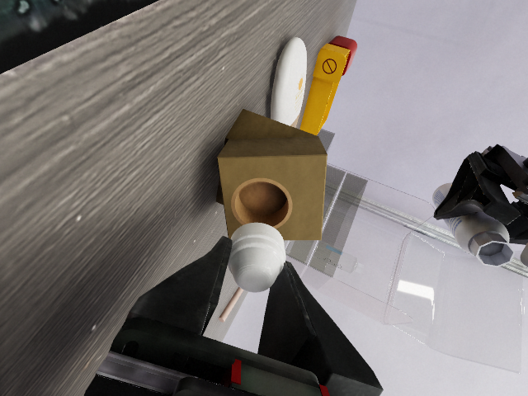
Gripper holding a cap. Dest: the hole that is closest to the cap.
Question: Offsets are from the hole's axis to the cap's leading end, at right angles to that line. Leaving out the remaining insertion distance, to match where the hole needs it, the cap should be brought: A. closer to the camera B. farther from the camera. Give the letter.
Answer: A
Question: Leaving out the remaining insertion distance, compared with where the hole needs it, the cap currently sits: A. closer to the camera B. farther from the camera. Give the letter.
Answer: B
